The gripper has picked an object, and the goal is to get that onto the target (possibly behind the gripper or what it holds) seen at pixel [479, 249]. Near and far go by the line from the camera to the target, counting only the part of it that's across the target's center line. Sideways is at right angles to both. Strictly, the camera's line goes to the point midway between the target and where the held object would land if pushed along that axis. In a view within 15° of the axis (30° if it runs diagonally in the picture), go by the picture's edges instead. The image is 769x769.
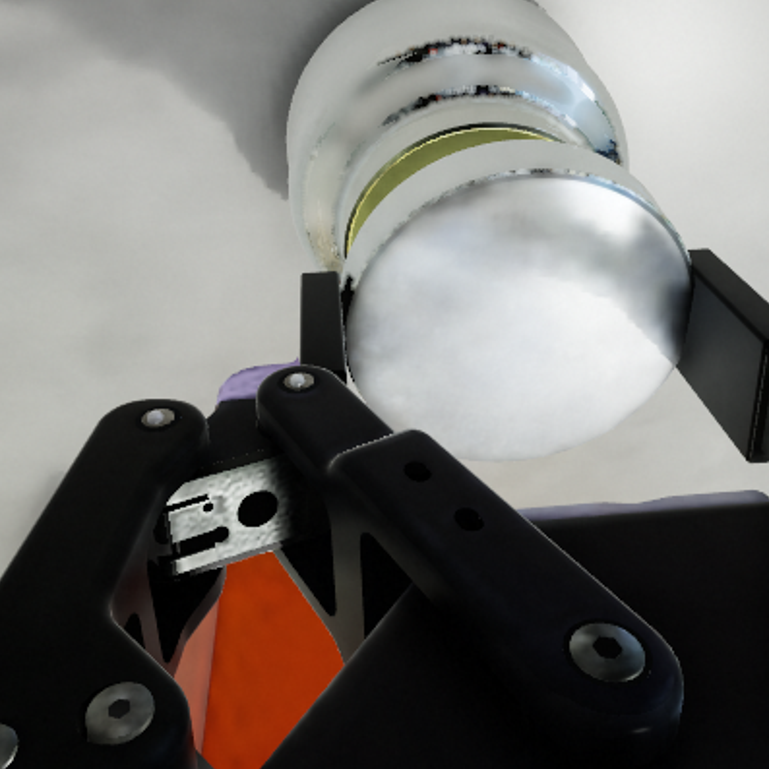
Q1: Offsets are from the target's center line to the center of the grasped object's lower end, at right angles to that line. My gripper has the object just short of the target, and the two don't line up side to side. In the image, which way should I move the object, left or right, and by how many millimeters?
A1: Left, 2 mm
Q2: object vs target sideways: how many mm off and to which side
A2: 2 mm, right
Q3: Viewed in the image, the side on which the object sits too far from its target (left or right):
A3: Right
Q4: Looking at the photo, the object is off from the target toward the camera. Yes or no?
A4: Yes
